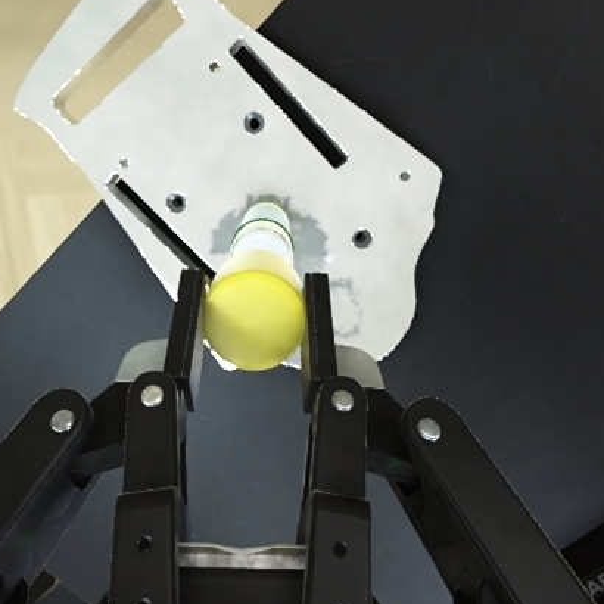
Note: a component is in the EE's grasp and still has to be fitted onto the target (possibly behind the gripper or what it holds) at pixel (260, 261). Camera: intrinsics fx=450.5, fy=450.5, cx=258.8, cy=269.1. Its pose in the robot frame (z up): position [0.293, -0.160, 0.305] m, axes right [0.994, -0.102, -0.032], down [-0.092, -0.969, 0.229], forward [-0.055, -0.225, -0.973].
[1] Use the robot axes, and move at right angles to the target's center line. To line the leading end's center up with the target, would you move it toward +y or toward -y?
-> +y
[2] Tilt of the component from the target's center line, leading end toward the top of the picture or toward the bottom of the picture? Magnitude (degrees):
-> 0°
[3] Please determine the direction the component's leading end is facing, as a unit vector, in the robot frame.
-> [0.00, 0.01, -1.00]
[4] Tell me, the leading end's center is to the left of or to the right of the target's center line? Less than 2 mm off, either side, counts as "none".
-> none
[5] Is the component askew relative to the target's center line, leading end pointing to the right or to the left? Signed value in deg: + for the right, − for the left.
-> 0
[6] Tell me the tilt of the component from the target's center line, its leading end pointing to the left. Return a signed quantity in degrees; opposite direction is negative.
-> 0
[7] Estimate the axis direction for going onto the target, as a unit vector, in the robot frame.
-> [0.00, 0.00, -1.00]
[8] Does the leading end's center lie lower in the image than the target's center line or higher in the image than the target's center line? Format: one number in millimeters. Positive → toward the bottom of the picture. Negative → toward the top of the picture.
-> 5.0
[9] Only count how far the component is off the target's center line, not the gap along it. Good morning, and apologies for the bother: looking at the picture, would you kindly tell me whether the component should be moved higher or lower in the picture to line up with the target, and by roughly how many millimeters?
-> Higher, by 5.0 mm
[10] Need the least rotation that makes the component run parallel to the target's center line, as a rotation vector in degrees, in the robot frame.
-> [0, 0, 0]
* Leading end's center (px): (257, 293)
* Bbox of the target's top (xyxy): [230, 231, 290, 289]
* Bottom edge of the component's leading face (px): (257, 335)
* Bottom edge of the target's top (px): (260, 290)
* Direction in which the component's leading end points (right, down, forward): [0.03, -0.24, 0.97]
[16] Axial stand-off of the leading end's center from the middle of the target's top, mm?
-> Hard to tell from nearly end-on: probably 23 to 42 mm. A side view would settle it.
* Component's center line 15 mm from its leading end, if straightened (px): (255, 306)
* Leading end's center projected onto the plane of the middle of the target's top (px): (259, 272)
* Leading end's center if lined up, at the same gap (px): (258, 279)
